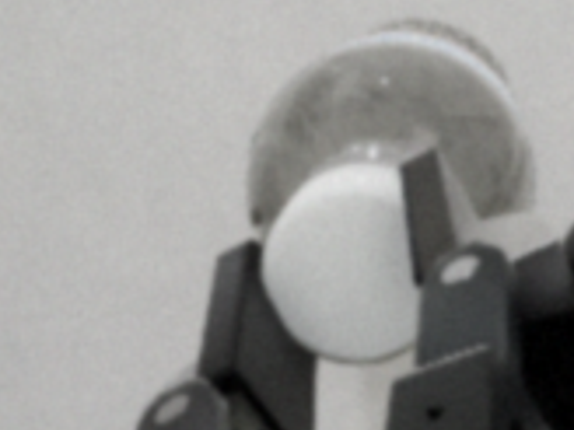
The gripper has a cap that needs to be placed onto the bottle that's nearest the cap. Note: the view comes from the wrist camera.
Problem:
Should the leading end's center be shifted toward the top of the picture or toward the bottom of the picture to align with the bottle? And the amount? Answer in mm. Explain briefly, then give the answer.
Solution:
Leading end at (363,254), bottle at (373,230)
Gap along the axis ≈ 26.1 mm
Pushed straight on, it lands at (376,221)
Its miss has a component of 9.2 px toward the top of the picture
Scale that way ≈ 5.15 px/mm
Offset = 9.2 / 5.15 = 1.8 mm
=> 1.8 mm down

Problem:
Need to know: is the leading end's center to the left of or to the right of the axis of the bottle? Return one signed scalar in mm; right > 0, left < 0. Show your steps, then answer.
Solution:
Leading end at (363,254), bottle at (373,230)
Gap along the axis ≈ 26.1 mm
Pushed straight on, it lands at (376,221)
Its miss has a component of 3.2 px right
Scale that way ≈ 5.26 px/mm
Offset = 3.2 / 5.26 = 0.6 mm
=> 0.6

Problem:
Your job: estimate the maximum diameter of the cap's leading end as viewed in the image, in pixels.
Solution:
182

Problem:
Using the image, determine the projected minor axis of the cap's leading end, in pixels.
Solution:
174

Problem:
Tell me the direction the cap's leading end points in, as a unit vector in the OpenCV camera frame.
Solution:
[0.05, -0.24, 0.97]

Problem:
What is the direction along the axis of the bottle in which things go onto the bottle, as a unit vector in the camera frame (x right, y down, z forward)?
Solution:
[0.05, -0.24, 0.97]

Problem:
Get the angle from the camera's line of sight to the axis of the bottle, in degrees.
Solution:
13

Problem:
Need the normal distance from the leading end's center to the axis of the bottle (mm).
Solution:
1.9
